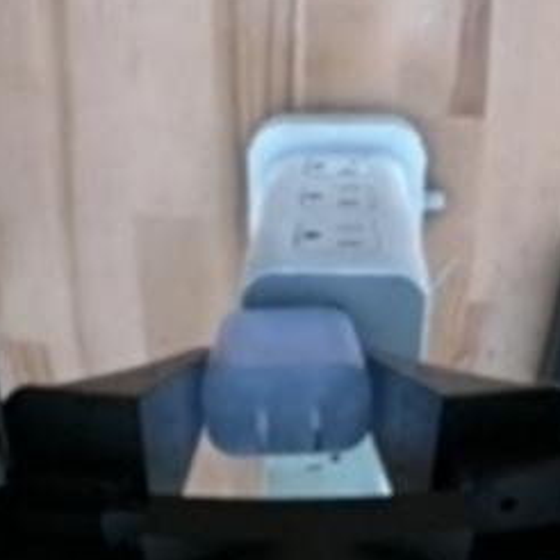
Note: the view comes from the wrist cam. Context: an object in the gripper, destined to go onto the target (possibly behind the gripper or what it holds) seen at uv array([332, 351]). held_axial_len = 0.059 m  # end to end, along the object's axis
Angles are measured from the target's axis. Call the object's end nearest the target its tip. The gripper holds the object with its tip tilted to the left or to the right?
The tip is tilted to the left.

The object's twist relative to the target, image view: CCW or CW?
CCW

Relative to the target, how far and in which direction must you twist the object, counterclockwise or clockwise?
Twist it 2° clockwise.

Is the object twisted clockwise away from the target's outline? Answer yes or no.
No

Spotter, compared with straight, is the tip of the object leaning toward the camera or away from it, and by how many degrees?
Away from the camera, 11°

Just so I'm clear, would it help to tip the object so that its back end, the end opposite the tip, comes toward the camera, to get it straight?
No

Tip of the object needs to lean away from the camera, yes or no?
No

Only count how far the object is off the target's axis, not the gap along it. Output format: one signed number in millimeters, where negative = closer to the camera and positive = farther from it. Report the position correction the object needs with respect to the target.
5

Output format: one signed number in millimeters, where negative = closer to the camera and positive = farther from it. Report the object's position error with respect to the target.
-5

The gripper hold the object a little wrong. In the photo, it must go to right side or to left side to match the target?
Right side

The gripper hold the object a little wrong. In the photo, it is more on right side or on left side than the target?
Left side

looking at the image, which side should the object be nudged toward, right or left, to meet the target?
right
